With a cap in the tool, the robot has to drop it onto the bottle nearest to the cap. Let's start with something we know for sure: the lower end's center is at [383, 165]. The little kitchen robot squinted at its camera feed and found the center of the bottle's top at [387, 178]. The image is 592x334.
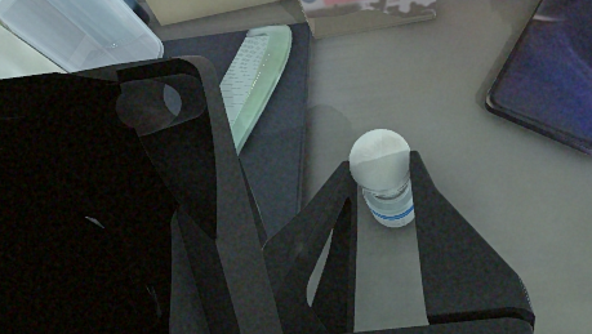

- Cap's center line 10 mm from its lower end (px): [380, 159]
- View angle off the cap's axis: 16°
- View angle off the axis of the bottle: 22°
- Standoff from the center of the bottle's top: 16.5 mm
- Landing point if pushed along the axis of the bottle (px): [387, 178]
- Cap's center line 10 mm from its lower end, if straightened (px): [380, 156]
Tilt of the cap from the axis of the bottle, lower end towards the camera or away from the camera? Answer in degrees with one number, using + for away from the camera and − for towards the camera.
8
